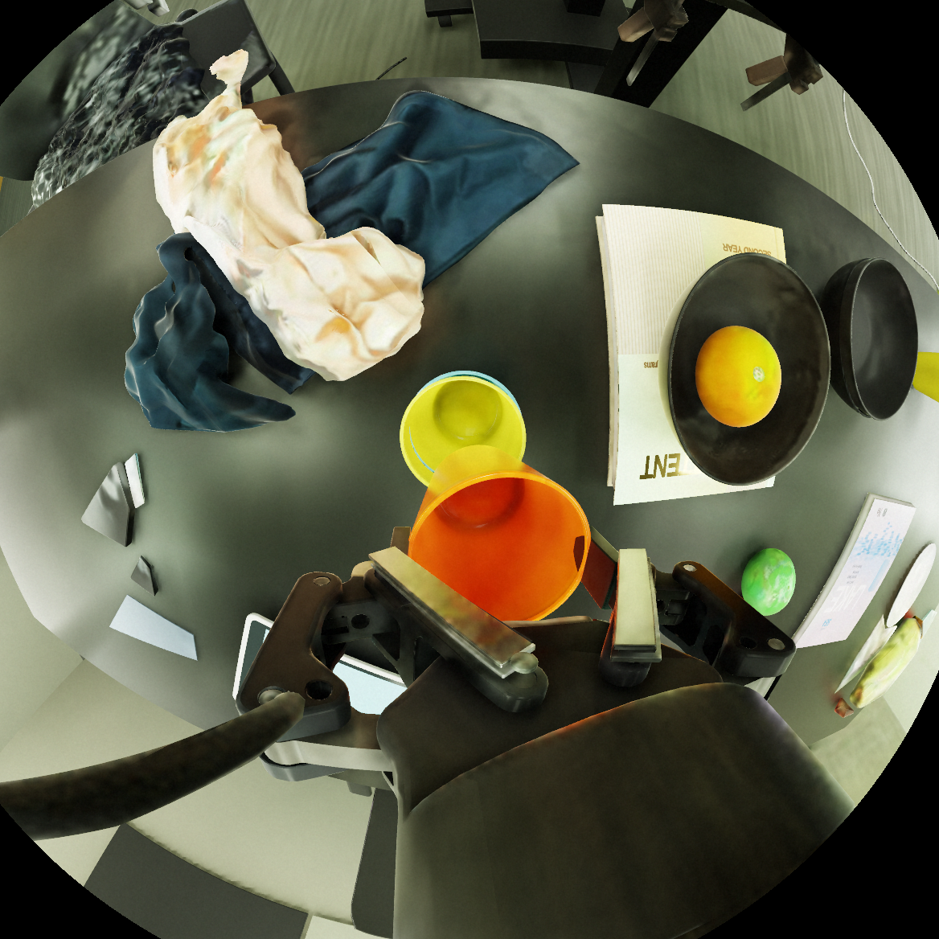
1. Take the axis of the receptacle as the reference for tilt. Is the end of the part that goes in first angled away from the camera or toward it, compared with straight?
away
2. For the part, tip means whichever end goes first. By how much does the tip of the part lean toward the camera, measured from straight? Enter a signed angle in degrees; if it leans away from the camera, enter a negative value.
-4°
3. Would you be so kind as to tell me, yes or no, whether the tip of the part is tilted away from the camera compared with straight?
Yes
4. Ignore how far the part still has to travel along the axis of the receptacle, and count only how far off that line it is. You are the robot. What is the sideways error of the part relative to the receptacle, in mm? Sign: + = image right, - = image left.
+11.6 mm
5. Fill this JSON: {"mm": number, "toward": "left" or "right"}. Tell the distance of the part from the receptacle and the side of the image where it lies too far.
{"mm": 11.6, "toward": "right"}
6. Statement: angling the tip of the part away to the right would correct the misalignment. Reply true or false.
true
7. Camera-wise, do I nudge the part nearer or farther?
nearer
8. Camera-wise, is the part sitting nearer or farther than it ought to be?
farther
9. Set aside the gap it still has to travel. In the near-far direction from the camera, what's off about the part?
It's too far from the camera.
